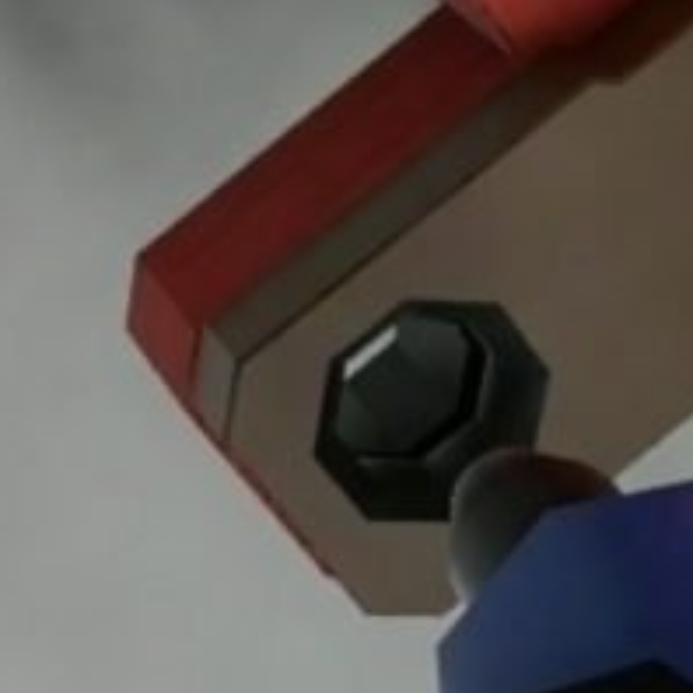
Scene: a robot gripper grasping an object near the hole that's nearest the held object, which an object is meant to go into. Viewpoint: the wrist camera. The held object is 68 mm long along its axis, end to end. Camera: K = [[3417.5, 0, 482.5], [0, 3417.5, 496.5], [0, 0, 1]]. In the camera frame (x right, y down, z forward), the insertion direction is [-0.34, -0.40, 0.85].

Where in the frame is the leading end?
[501, 494]

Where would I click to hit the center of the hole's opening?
[431, 413]

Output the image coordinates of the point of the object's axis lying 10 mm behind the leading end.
[582, 601]

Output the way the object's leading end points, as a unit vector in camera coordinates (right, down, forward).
[-0.32, -0.43, 0.85]

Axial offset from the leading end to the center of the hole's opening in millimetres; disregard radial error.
23.6 mm

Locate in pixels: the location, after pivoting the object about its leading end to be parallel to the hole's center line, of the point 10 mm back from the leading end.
[589, 594]

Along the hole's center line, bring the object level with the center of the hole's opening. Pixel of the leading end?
[331, 298]

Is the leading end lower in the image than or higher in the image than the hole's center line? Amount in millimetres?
higher, 6.9 mm

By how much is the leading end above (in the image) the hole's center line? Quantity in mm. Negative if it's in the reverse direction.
6.9

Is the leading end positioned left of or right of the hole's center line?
left

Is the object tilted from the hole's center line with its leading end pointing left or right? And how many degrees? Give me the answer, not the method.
right, 1.6°

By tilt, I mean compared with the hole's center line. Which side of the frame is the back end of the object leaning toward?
Left

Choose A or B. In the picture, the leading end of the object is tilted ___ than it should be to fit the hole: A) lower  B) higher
B
